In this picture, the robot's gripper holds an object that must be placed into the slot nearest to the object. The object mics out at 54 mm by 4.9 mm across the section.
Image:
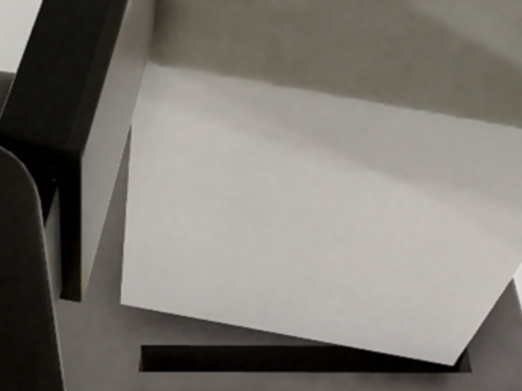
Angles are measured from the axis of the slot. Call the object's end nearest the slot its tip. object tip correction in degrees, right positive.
8
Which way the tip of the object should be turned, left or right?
It should be turned to the right.
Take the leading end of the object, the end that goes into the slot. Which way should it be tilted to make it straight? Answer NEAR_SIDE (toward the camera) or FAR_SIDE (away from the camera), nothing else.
NEAR_SIDE
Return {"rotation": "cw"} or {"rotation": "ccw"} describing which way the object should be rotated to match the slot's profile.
{"rotation": "ccw"}
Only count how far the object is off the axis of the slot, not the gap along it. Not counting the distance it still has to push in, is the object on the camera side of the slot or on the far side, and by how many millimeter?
On the far side, 1.1 mm.
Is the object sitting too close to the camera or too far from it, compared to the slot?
Too far
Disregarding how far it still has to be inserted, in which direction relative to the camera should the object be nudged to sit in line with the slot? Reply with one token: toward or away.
toward
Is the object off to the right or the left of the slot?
It's off to the left.
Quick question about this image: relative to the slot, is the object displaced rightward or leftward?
It's displaced leftward.
